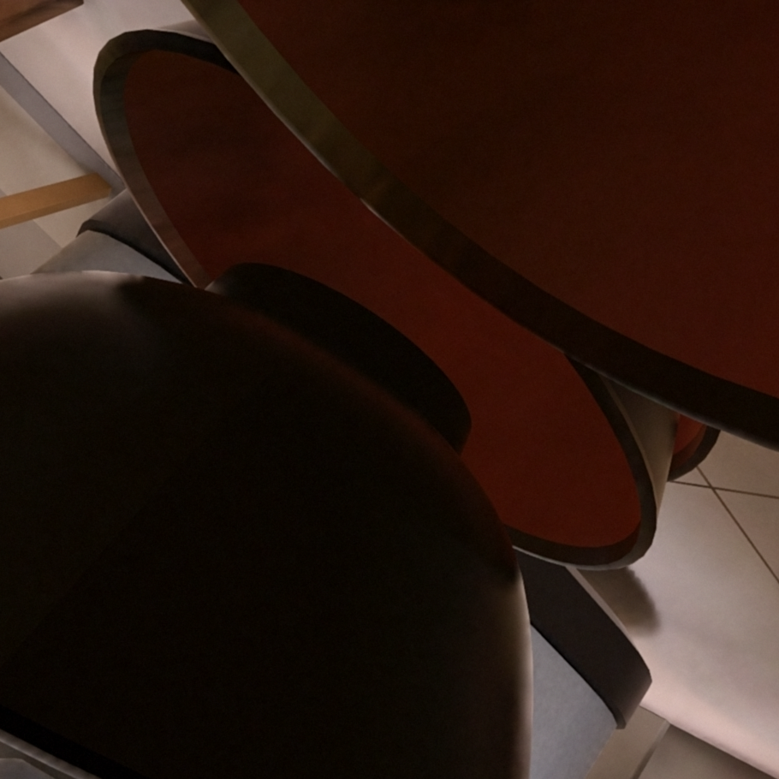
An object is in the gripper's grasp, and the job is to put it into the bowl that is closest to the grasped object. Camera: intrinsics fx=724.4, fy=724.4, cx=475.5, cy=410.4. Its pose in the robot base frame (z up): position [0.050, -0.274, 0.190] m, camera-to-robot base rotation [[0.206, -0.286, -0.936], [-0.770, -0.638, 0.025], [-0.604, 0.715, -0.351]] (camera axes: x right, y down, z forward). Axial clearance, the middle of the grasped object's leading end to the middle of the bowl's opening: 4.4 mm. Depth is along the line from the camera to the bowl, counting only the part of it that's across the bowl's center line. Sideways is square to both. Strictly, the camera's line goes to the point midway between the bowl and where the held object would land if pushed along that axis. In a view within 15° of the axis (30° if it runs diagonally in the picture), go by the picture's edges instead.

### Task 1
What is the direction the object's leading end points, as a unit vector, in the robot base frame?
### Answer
[-0.04, 0.18, -0.98]
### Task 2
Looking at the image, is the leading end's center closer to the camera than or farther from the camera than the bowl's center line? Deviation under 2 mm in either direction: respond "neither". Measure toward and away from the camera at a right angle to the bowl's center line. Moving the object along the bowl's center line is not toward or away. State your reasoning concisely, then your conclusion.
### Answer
Leading end at [346, 362], bowl at [361, 359]
Gap along the axis ≈ 4.4 mm
Pushed straight in, it lands at [362, 345]
Its miss has a component of 10.4 px closer to the camera
Scale that way ≈ 1.7 px/mm
Offset = 10.4 / 1.7 = 6.1 mm
Answer: closer
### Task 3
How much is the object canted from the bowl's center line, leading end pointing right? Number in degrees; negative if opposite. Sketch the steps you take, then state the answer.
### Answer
Leading end at [346, 362]
50 mm back along its center line: [171, 624]
If it were straight, that would be at [126, 591]
The difference has a component of 55.2 px right
At about 6.73 px/mm, that's 55.2 / 6.73 = 8.2 mm
Its tail end leans asin(8.2 / 50) = 9° that way, so its leading end points left
Answer: -9
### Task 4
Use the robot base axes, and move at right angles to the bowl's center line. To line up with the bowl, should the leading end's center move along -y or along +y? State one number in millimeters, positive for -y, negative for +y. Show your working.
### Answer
Move right ≈ 1.5 mm, along [-0.20, -0.98, 0.00]
Move farther from the camera ≈ 6.1 mm, along [-0.98, 0.20, 0.00]
y: 1.5 × -0.98 + 6.1 × 0.2 = -0.2 mm
Answer: 0.2
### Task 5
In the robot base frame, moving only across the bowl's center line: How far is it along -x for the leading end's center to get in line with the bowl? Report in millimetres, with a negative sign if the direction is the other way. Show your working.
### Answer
Move right ≈ 1.5 mm, along [-0.20, -0.98, 0.00]
Move farther from the camera ≈ 6.1 mm, along [-0.98, 0.20, 0.00]
x: 1.5 × -0.2 + 6.1 × -0.98 = -6.3 mm
Answer: 6.3
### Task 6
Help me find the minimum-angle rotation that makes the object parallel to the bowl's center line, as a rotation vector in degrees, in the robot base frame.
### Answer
[-10, -2, 0]
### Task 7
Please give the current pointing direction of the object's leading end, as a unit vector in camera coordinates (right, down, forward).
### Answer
[0.45, -0.81, 0.38]
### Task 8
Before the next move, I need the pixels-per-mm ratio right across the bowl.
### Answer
5.4
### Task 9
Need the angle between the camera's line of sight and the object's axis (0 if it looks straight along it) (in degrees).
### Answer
69 deg
